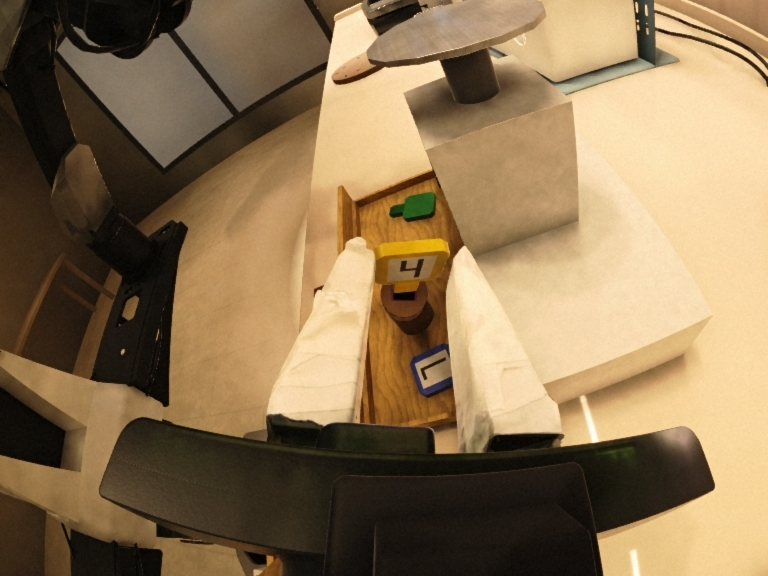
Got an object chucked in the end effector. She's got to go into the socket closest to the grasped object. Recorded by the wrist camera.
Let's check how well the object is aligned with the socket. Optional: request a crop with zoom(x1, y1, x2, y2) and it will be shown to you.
zoom(370, 220, 470, 320)
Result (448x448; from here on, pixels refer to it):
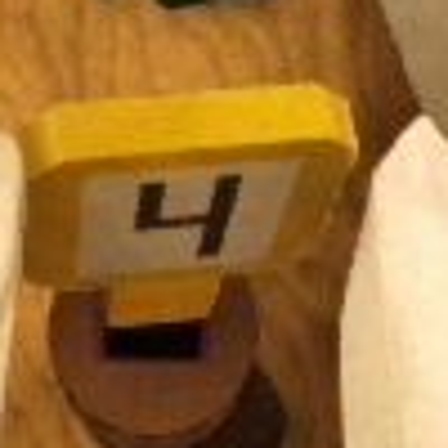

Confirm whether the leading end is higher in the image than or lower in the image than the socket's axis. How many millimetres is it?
2.1 mm lower

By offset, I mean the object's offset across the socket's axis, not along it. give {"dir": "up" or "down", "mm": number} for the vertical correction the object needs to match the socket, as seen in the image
{"dir": "up", "mm": 2.1}

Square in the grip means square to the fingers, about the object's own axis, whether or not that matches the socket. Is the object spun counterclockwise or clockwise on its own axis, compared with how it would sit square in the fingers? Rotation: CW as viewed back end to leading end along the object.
Counterclockwise

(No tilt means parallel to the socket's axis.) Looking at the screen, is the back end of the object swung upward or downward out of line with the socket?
upward

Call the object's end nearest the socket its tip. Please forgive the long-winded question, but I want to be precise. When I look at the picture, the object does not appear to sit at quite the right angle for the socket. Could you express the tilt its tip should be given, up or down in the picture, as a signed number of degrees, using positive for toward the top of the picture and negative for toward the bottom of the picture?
+12°

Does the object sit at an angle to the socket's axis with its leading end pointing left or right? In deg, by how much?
4° left

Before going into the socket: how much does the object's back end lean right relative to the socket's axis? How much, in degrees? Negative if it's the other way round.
4

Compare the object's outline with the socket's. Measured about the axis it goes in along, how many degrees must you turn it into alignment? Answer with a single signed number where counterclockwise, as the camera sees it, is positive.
-9 degrees

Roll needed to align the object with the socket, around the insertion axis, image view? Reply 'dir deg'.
cw 9
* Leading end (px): [152, 309]
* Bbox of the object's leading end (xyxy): [104, 285, 201, 332]
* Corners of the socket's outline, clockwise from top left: [104, 302], [202, 305], [201, 359], [102, 356]
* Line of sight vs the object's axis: 22°
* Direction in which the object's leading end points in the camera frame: [-0.03, 0.37, 0.93]
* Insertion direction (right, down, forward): [0.04, 0.17, 0.98]
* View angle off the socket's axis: 9°

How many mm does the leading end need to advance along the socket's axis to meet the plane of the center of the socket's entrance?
Can't tell exactly from nearly end-on: roughly 24 to 43 mm. A side view would settle it.
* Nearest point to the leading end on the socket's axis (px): [156, 288]
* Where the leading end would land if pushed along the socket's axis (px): [149, 348]
